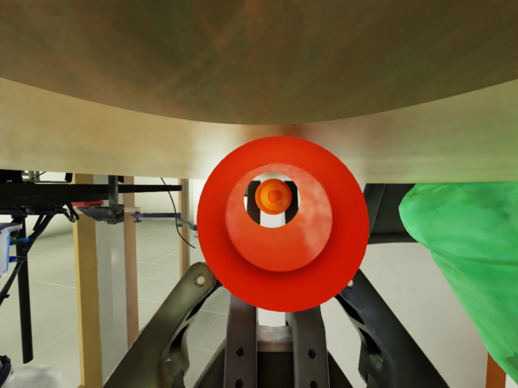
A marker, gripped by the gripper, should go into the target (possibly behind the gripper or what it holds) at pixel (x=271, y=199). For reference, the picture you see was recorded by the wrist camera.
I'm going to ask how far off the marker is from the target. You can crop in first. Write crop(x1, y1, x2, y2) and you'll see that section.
crop(230, 130, 350, 250)
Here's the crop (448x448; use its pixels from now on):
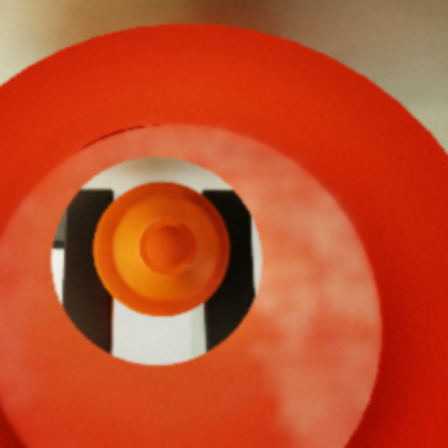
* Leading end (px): [170, 245]

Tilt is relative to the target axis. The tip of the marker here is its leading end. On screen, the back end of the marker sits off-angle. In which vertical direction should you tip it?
Up

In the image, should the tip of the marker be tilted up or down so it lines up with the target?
down
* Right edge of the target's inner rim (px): [261, 261]
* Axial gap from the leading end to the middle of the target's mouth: 25.0 mm
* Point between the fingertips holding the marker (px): [153, 216]
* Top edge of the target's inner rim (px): [156, 156]
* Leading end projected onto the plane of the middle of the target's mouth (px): [191, 267]

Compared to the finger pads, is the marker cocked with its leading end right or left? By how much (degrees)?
Left, 1°
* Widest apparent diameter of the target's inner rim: 210 px
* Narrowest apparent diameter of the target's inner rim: 205 px

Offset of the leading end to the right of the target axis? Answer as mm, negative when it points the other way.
2.1

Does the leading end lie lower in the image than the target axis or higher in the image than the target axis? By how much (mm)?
Lower, 0.3 mm
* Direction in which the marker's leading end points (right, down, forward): [-0.03, -0.03, -1.00]
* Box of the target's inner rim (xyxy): [53, 158, 259, 363]
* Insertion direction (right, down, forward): [-0.05, 0.04, -1.00]

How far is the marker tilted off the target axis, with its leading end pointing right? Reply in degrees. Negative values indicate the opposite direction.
1
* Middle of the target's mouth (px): [155, 261]
